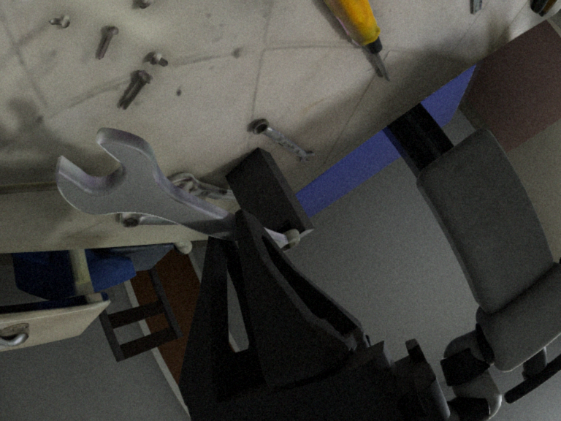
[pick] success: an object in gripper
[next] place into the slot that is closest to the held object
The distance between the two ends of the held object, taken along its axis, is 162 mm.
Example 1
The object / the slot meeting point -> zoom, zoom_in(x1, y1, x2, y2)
zoom_in(240, 190, 340, 290)
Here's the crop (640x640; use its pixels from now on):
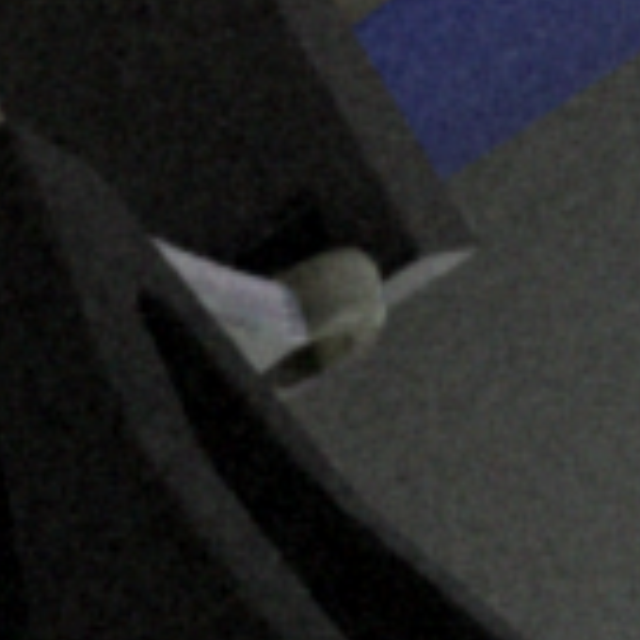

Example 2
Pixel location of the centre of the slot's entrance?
(248, 266)

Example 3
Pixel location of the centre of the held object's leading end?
(326, 347)

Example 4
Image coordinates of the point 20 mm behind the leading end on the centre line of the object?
(260, 322)

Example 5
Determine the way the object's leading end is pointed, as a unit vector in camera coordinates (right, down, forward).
[0.40, 0.27, 0.88]

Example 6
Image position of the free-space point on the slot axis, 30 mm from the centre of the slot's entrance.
(125, 279)

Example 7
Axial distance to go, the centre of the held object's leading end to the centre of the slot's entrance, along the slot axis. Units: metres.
0.0066 m

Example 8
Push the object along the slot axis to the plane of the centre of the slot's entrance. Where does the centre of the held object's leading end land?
(348, 342)

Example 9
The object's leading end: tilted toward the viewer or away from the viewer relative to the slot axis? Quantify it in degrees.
5.0 degrees away

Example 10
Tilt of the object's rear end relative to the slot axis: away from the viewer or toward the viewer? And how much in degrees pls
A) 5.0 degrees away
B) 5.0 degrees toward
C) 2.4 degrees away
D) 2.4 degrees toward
B

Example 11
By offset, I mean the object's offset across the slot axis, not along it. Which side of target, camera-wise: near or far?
Near.

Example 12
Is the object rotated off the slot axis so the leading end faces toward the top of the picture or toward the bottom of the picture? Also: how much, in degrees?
13.1 degrees down

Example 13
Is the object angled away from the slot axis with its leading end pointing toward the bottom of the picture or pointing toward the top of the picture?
down
